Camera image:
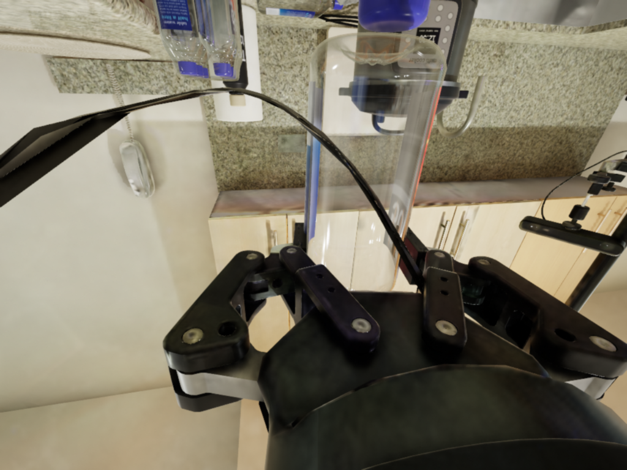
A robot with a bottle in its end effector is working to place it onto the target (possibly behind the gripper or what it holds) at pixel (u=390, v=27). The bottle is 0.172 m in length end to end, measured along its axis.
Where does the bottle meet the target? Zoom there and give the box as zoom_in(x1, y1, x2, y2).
zoom_in(200, 0, 470, 270)
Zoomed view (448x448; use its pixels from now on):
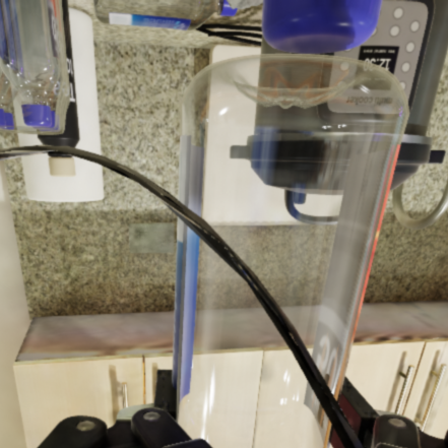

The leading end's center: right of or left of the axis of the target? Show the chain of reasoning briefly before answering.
Leading end at [291, 74], target at [315, 45]
Gap along the axis ≈ 6.4 mm
Pushed straight on, it lands at [294, 46]
Its miss has a component of 20.8 px left
Scale that way ≈ 3.67 px/mm
Offset = 20.8 / 3.67 = 5.7 mm
So: left

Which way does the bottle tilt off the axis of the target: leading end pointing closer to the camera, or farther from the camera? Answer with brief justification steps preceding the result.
If it were straight, the bottle would be seen about 82° from end-on
It's seen about 79° from end-on
Its tail end leans 82 - 79 = 3° closer to the camera, so its leading end points farther from the camera
So: farther

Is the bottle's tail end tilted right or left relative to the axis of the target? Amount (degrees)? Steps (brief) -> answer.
Leading end at [291, 74]
50 mm back along its center line: [268, 253]
If it were straight, that would be at [271, 253]
The difference has a component of 2.5 px left
At about 2.94 px/mm, that's 2.5 / 2.94 = 0.9 mm
Its tail end leans asin(0.9 / 50) = 1° that way, so its leading end points right
So: left, 1°
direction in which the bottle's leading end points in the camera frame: [0.05, -0.89, -0.45]
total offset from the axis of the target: 5.7 mm
